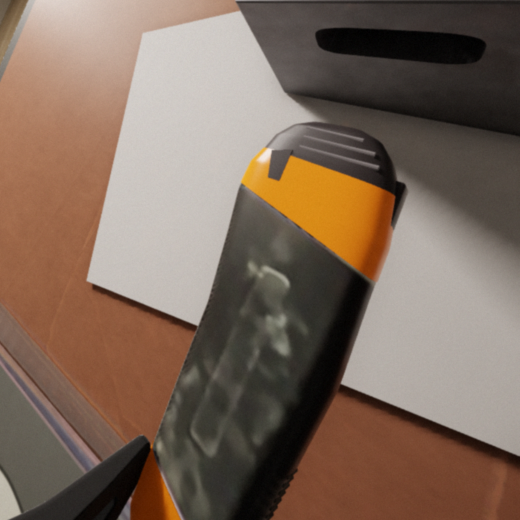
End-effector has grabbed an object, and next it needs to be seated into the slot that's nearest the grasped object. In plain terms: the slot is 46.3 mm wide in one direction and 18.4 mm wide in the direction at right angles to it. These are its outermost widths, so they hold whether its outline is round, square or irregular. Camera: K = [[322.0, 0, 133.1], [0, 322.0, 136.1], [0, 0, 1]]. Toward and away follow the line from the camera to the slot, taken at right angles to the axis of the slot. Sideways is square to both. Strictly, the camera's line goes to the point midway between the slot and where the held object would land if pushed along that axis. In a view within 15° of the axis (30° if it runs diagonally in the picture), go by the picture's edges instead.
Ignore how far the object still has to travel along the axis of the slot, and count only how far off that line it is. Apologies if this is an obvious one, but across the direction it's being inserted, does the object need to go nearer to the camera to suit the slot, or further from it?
further
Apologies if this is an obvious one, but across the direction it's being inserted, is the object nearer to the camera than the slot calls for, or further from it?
nearer
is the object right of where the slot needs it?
no
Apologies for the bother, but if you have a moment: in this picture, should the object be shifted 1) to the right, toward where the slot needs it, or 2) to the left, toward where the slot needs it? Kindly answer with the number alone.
1
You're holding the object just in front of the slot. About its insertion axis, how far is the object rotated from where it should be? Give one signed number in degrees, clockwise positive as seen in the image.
-8°
